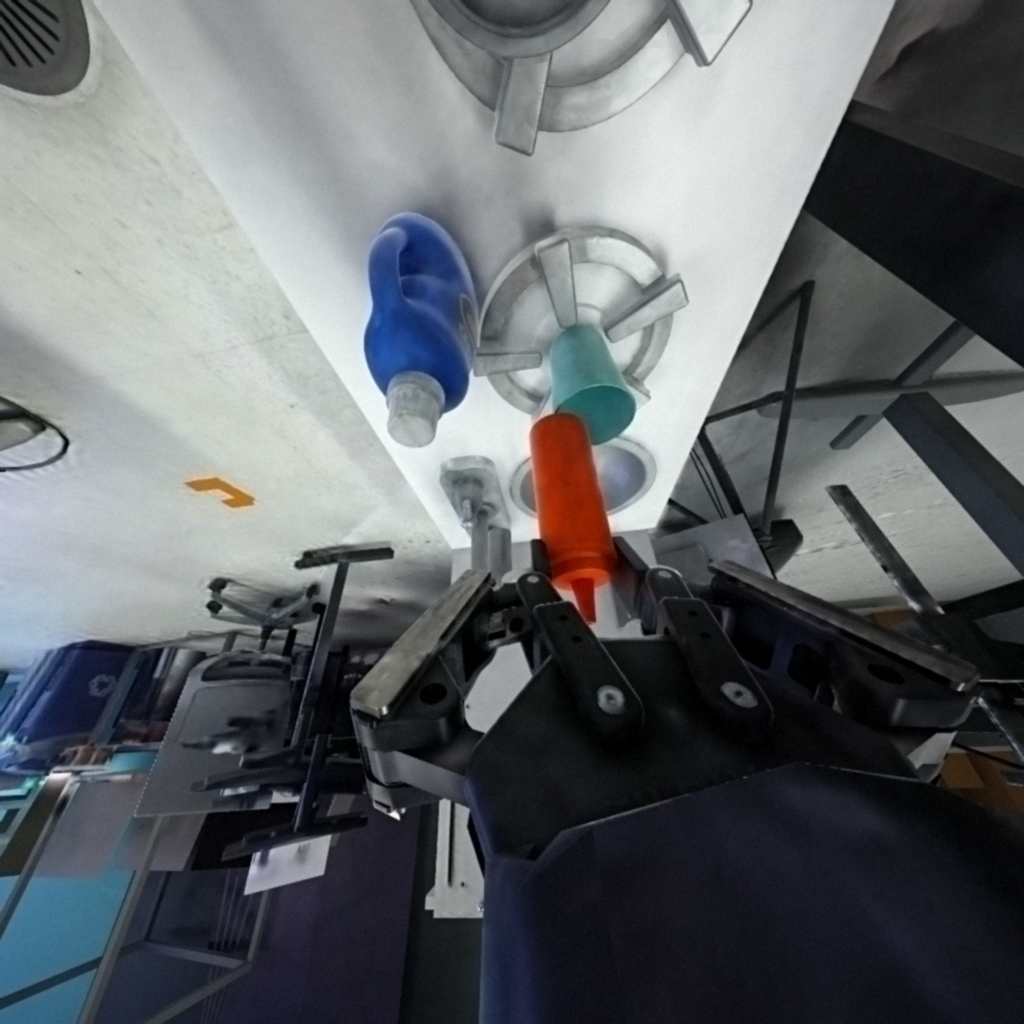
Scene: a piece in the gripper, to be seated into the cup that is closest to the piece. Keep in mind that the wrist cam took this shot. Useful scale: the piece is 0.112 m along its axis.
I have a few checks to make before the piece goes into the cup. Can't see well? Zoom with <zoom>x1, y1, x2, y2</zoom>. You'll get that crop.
<zoom>380, 350, 700, 670</zoom>
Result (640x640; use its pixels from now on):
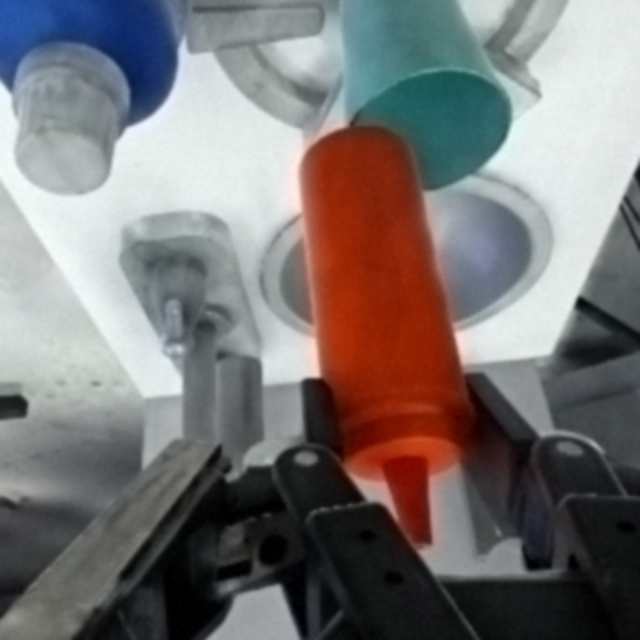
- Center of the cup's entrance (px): [427, 136]
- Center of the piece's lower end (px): [355, 168]
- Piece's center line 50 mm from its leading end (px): [378, 306]
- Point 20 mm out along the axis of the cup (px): [439, 187]
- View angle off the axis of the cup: 45.4°
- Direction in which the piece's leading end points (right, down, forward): [-0.05, -0.84, 0.54]
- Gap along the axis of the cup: 4.7 mm
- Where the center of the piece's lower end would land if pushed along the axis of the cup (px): [353, 157]
